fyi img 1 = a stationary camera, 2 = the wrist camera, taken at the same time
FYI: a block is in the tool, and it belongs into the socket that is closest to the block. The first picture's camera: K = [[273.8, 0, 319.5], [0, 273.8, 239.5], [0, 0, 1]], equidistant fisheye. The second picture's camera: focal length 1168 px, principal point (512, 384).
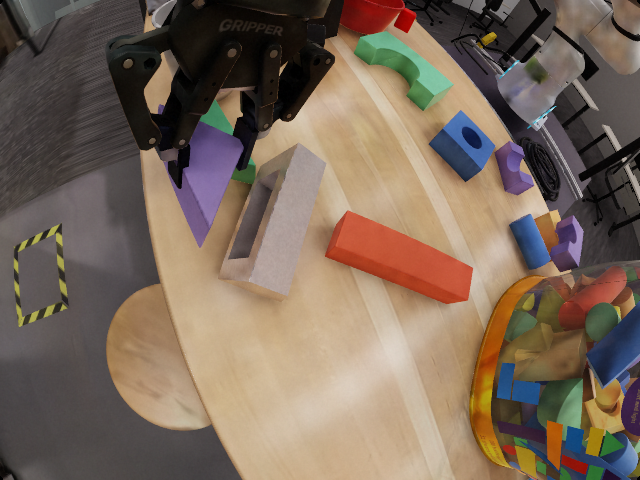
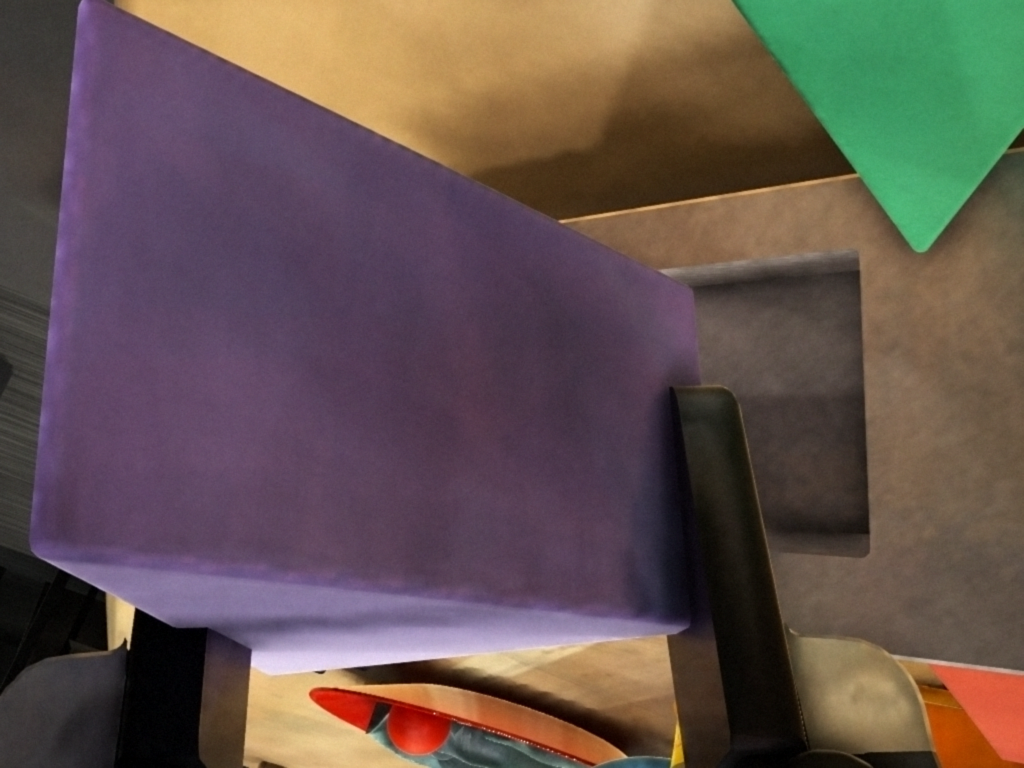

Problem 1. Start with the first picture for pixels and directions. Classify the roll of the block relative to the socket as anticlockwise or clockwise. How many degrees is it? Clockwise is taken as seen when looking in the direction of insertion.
Anticlockwise, 11°

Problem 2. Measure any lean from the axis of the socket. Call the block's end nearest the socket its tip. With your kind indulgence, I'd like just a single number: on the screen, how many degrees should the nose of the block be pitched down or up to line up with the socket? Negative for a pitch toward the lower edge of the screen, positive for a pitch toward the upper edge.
-5°

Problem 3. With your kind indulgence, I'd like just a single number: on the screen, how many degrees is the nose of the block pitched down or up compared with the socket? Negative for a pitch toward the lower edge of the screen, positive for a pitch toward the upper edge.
+5°

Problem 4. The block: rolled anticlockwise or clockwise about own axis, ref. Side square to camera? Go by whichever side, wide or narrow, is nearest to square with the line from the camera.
Anticlockwise

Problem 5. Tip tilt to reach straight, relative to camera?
11° away from the camera.

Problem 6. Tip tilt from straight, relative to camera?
11° toward the camera.

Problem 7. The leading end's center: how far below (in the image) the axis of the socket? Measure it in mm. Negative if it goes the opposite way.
-2.4

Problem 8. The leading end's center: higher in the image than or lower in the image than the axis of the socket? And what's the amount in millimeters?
Higher, 2.4 mm

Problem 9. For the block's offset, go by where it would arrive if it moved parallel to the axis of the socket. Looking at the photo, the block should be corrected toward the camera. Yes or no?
No

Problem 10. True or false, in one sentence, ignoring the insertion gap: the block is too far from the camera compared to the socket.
False, it is not too far from the camera.
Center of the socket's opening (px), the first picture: (253, 214)
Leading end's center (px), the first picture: (223, 193)
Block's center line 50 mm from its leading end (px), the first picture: (160, 166)
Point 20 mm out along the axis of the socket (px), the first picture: (232, 202)
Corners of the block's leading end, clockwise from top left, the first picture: (247, 142), (210, 228), (200, 248), (232, 170)
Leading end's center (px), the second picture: (459, 503)
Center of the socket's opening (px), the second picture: (619, 407)
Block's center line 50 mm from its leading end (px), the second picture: (101, 437)
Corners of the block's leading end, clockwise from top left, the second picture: (278, 417), (697, 284), (728, 630), (271, 676)
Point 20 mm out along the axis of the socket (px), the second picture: (531, 410)
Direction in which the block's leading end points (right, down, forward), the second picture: [0.66, 0.20, 0.73]
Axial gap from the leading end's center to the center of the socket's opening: 32.3 mm
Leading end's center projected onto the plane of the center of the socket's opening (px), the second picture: (610, 486)
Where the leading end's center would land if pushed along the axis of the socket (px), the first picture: (259, 213)
